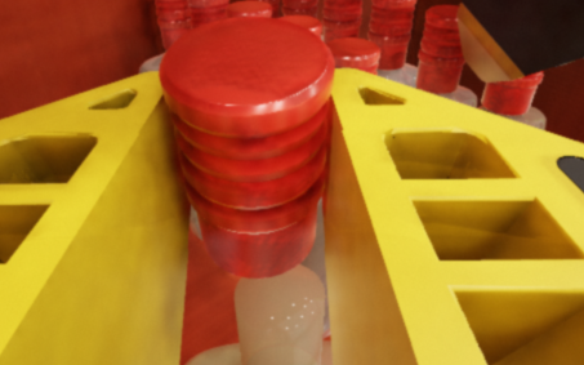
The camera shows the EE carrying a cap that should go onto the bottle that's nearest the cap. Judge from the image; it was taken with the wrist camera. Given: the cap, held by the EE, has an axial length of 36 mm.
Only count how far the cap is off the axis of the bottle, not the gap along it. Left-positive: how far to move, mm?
-3 mm
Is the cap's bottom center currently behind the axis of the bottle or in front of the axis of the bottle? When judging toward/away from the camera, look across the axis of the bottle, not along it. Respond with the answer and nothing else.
Behind
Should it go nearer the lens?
Yes
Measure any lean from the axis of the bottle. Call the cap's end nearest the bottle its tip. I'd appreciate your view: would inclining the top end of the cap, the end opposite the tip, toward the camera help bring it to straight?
No
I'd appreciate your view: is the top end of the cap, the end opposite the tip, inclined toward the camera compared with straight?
Yes
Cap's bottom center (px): (259, 232)
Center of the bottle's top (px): (279, 294)
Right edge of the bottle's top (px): (325, 291)
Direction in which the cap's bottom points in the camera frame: [0.02, 0.67, 0.74]
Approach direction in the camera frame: [0.02, 0.78, 0.62]
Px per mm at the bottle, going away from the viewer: 3.9
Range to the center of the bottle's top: 9.4 cm
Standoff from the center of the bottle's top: 15 mm
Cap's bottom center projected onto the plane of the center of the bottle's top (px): (262, 285)
